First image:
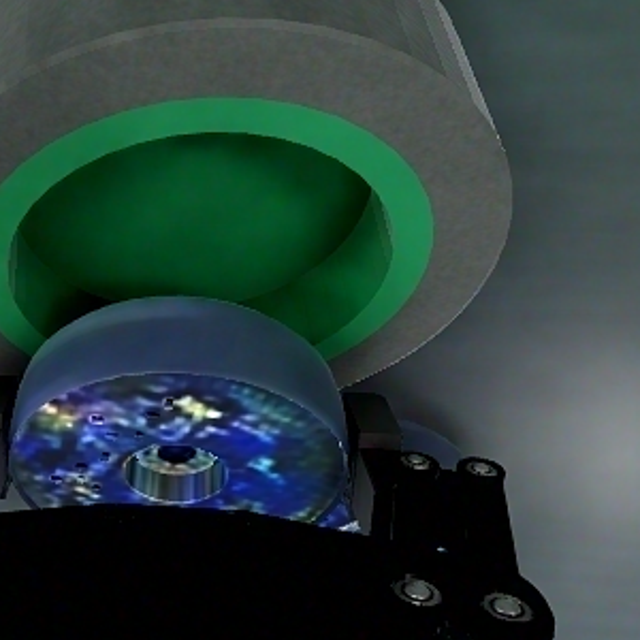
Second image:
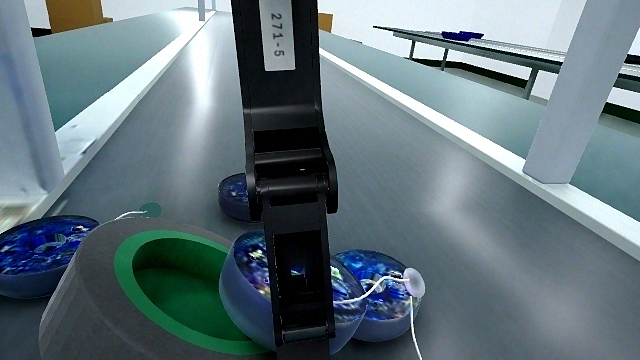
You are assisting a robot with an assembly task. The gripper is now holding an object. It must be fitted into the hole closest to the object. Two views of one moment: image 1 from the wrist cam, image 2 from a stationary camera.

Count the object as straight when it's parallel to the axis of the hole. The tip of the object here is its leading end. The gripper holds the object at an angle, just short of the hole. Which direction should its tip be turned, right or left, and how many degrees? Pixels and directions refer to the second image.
Left, 5 degrees
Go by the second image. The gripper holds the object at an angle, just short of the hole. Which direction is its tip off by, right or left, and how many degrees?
Right, 5 degrees
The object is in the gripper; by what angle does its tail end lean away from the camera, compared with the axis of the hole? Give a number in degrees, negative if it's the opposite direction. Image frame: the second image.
-7
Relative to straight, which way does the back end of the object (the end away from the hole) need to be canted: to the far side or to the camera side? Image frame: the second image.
Far side
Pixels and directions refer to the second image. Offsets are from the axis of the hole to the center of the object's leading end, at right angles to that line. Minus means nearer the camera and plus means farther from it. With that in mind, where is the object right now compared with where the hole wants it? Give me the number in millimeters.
+7.4 mm
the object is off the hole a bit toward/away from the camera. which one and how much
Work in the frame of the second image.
away, 7.4 mm
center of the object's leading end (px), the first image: (177, 395)
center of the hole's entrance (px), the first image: (197, 276)
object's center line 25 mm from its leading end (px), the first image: (174, 500)
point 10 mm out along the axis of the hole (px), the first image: (201, 322)
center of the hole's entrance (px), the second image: (211, 282)
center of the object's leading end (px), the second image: (283, 306)
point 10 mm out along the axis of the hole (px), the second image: (222, 264)
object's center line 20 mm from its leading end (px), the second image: (301, 270)
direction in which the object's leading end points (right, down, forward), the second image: [-0.43, 0.87, 0.23]
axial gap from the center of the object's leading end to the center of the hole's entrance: 4.3 mm
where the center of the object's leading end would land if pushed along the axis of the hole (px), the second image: (279, 313)
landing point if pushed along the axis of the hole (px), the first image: (176, 377)
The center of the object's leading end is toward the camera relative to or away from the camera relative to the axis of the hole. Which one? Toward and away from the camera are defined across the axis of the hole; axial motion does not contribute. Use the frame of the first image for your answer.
away
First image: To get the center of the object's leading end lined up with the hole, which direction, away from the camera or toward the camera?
toward
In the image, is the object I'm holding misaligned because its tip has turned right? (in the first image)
Yes
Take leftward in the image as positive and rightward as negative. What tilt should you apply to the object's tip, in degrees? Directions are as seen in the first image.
4°
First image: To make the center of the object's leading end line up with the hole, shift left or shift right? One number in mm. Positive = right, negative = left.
+5.6
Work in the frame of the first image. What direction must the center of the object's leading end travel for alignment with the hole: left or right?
right
